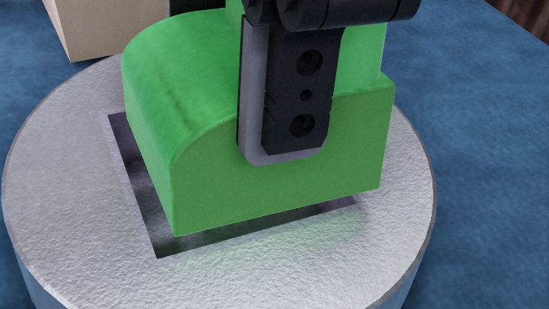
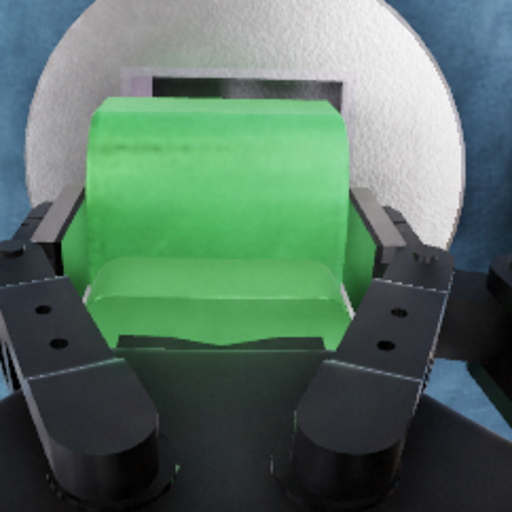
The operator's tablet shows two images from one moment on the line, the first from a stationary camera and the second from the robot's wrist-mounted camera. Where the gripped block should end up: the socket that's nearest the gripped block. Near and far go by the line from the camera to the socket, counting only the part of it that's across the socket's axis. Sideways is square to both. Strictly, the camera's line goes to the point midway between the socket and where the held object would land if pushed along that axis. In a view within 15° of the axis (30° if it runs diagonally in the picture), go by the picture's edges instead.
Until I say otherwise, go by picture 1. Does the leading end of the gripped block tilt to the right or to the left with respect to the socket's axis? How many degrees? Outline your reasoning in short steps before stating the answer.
Leading end at (244, 151)
10 mm back along its center line: (245, 125)
If it were straight, that would be at (246, 128)
The difference has a component of 1.3 px to the left
At about 3.25 px/mm, that's 1.3 / 3.25 = 0.4 mm
Its back end leans asin(0.4 / 10) = 2° that way, so its leading end points to the right
So: Right, 2 degrees
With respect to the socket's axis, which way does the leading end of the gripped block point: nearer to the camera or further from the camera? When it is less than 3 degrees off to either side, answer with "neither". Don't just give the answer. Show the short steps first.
Leading end at (244, 151)
10 mm back along its center line: (245, 125)
If it were straight, that would be at (246, 128)
The difference has a component of 3.6 px further from the camera
At about 2.19 px/mm, that's 3.6 / 2.19 = 1.6 mm
Its back end leans asin(1.6 / 10) = 9° that way, so its leading end points nearer to the camera
So: Nearer
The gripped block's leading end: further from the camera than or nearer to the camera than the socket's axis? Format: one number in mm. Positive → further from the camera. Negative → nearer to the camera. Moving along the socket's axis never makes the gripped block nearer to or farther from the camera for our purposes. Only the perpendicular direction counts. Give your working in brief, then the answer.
Picture 1: leading end at (244, 151), socket at (226, 157)
Picture 2: leading end at (215, 202), socket at (235, 183)
Let g be the gap along the axis, d the offset away from picture 1's camera, and s the offset to the right in picture 1
s ≈ 5.9 mm
In picture 1 it looks 1.9 mm out along the axis: 0.7 g + 0.71 d - 0.01 s = 1.9
In picture 2 it looks -2.9 mm across the axis (right is positive): 1.0 d + 0.01 s = -2.9
Solving: g = 5.8 mm, d = -3.0 mm
So: -3.0
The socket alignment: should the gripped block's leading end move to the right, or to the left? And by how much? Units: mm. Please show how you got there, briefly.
Leading end at (244, 151), socket at (226, 157)
Gap along the axis ≈ 5.8 mm
Pushed straight in, it lands at (244, 164)
Its miss has a component of 18.3 px to the right
Scale that way ≈ 3.07 px/mm
Offset = 18.3 / 3.07 = 6.0 mm
So: Left, 6.0 mm
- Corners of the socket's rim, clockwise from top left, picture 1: (107, 114), (277, 81), (356, 203), (156, 259)
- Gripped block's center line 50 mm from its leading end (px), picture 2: (217, 280)
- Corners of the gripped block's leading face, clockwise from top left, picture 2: (107, 96), (327, 100), (313, 295), (114, 293)
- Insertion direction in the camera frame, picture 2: [0.16, -0.19, 0.97]
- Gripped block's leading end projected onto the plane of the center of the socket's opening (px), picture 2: (218, 196)
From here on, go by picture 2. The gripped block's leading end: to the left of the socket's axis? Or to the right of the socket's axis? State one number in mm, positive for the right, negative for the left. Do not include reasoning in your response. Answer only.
-2.7
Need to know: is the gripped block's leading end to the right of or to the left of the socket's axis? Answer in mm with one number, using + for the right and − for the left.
-2.7
